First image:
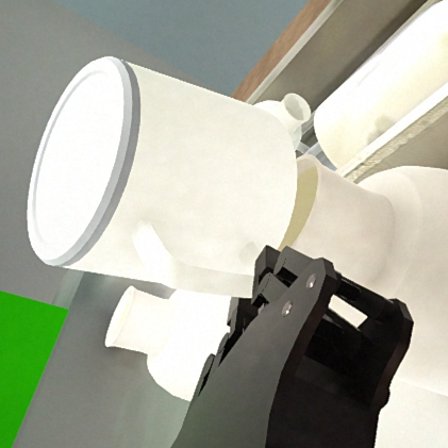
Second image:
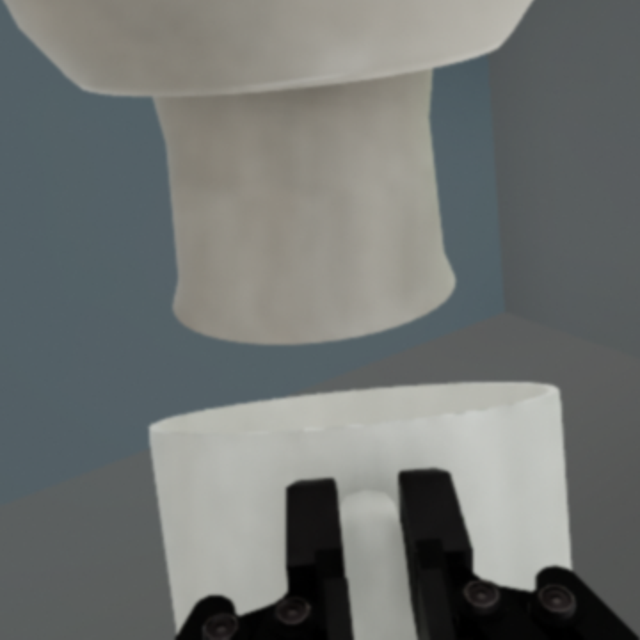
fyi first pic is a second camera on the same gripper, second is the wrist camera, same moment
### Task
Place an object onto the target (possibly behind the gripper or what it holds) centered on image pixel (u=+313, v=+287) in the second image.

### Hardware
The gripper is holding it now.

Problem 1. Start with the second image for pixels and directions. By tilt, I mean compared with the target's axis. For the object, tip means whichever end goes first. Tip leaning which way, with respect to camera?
Away from the camera.

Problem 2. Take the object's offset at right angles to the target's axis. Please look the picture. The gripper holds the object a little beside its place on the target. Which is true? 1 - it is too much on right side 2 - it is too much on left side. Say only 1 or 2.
1

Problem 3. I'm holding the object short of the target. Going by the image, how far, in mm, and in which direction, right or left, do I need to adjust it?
6 mm, left

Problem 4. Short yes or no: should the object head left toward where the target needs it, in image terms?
Yes
